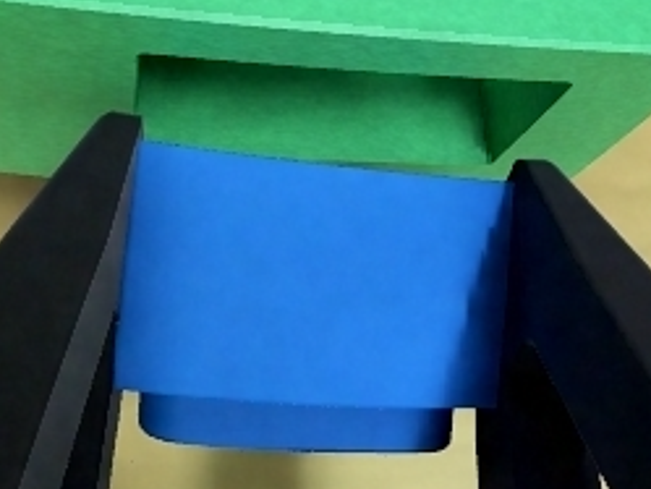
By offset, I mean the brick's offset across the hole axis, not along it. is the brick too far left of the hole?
yes

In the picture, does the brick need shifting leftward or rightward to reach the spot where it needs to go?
It needs shifting rightward.

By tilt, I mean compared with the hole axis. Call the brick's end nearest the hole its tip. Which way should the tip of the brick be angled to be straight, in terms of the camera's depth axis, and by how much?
Away from the camera, 17°

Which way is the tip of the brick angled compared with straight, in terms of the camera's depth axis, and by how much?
Toward the camera, 17°

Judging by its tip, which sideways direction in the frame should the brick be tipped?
Left

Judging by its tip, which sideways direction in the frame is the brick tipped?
Right
